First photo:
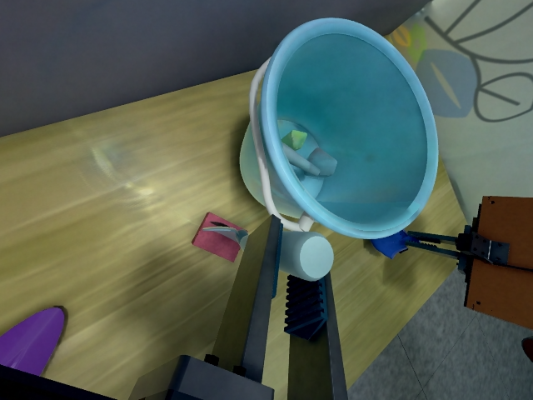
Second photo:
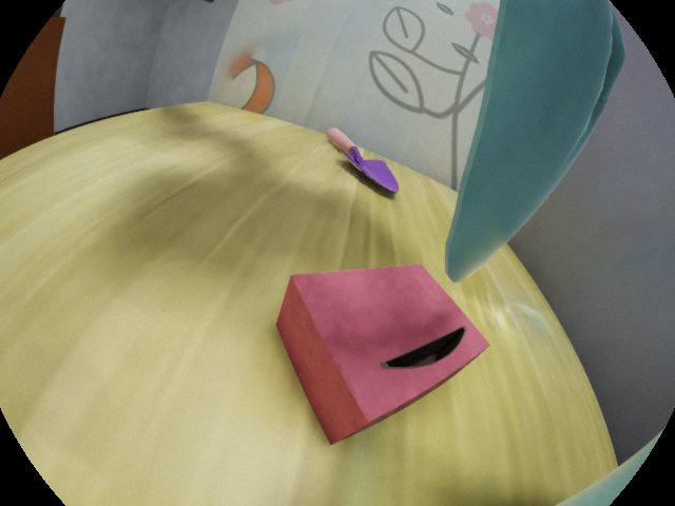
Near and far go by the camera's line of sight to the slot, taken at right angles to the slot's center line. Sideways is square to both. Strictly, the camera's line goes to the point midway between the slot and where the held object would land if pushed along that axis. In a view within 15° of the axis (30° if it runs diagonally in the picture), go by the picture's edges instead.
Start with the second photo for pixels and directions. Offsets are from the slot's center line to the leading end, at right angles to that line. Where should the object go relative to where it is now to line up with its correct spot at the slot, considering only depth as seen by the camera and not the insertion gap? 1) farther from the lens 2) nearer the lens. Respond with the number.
2

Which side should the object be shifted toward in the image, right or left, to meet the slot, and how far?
Right, 9.7 mm

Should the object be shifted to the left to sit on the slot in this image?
No

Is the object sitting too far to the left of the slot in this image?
Yes

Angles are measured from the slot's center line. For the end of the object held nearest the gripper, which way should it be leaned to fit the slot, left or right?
left

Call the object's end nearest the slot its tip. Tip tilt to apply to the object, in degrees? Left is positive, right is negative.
-4°
